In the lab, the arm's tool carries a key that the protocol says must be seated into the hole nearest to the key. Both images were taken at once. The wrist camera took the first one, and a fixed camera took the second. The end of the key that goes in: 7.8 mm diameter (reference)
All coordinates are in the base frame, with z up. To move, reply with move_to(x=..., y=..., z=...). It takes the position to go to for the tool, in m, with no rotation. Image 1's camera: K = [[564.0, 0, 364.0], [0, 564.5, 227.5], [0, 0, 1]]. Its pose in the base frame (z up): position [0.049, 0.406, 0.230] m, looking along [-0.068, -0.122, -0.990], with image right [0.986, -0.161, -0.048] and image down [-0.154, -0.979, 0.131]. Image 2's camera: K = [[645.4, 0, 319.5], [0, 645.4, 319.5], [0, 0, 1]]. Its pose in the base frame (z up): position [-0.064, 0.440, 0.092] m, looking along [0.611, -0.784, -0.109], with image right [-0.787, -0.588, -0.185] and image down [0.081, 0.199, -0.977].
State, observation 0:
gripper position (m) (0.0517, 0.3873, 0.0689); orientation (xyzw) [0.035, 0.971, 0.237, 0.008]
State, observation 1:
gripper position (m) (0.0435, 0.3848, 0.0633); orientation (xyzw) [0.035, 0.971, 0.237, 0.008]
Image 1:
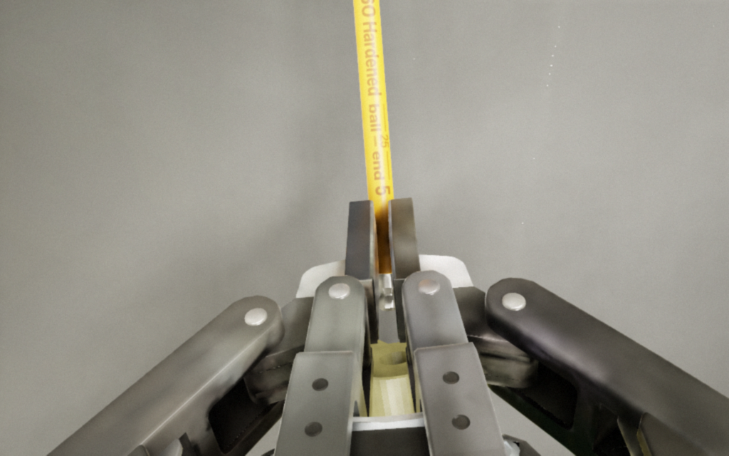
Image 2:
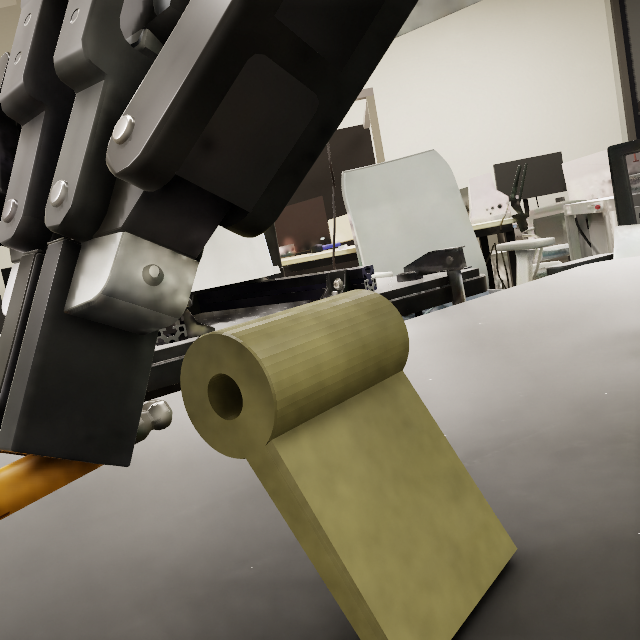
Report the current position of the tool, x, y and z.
(0.0435, 0.3848, 0.0633)
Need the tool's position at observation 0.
(0.0517, 0.3873, 0.0689)
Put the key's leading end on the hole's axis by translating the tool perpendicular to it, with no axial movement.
move_to(x=0.0430, y=0.3848, z=0.0613)
